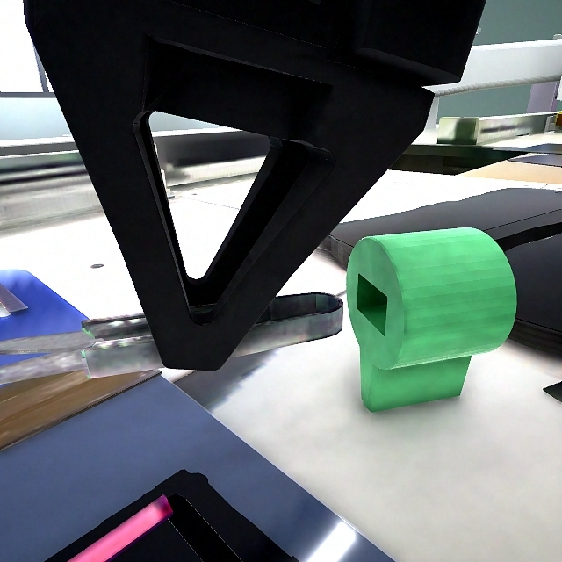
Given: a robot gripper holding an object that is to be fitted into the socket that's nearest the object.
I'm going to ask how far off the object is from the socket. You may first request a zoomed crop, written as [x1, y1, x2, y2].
[220, 130, 480, 390]
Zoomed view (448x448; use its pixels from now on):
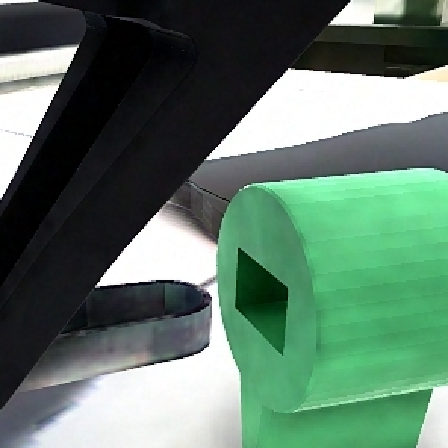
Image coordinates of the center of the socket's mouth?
(259, 298)
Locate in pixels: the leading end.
(208, 311)
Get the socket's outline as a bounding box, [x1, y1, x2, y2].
[234, 246, 288, 356]
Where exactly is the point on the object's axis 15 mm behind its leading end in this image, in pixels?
(126, 322)
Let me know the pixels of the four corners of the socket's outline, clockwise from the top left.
(237, 246), (288, 288), (283, 356), (234, 307)
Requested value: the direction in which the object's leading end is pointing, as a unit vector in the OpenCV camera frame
[0.97, -0.12, 0.21]
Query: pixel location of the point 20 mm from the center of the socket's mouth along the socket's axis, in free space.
(162, 311)
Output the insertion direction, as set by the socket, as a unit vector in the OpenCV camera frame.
[0.97, -0.11, 0.21]
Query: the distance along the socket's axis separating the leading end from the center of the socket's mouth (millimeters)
15.3
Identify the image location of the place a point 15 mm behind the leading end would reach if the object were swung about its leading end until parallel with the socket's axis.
(126, 322)
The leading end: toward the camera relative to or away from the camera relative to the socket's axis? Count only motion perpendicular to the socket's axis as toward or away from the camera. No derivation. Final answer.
Toward
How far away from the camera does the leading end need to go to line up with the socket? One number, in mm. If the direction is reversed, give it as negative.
12.5
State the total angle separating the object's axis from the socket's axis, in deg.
0.4
